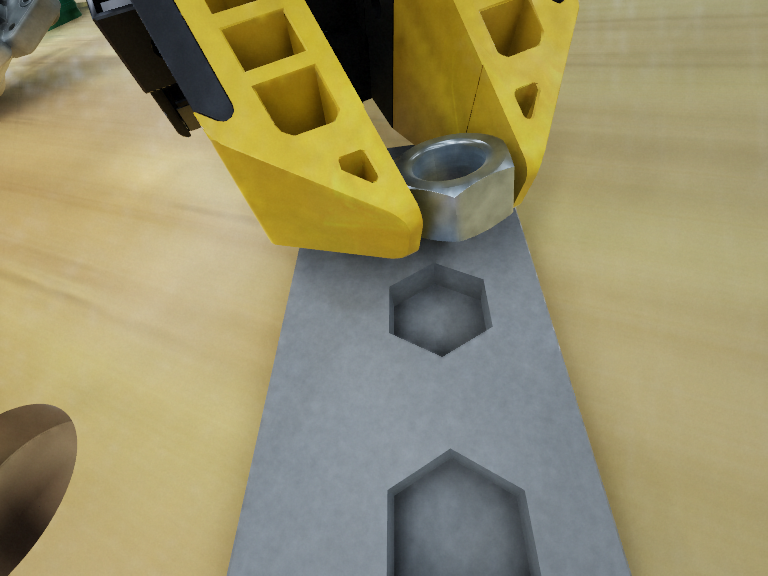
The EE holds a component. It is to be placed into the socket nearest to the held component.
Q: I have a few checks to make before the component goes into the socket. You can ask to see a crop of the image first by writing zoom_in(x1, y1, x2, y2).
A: zoom_in(270, 40, 620, 390)
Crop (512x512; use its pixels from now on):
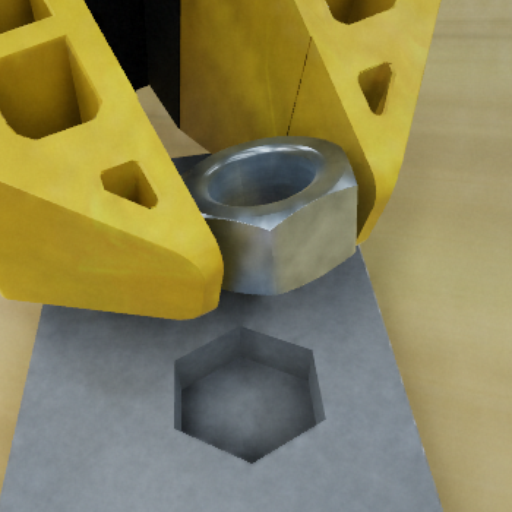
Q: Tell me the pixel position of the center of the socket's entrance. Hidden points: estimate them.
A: (245, 388)
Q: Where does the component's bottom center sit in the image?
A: (268, 246)
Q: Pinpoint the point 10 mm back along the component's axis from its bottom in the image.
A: (261, 183)
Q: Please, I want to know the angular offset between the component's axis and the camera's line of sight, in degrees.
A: 56.6
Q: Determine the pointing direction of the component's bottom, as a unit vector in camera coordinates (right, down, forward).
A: [0.24, 0.69, 0.69]
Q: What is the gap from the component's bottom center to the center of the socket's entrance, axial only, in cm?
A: 1.98
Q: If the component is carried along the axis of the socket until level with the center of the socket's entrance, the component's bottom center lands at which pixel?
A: (267, 332)
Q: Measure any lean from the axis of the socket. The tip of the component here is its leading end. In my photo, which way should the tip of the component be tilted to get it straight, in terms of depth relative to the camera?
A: Away from the camera
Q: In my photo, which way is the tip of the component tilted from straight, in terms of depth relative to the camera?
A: Toward the camera
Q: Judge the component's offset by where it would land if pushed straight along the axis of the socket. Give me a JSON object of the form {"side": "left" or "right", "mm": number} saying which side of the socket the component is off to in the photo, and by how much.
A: {"side": "right", "mm": 3.9}
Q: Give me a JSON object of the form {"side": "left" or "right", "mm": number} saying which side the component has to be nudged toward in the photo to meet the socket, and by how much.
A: {"side": "left", "mm": 3.9}
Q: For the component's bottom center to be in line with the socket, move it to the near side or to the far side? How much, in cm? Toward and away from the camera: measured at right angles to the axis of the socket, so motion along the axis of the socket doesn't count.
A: 1.19 cm to the near side
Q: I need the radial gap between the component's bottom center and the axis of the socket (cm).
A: 1.25
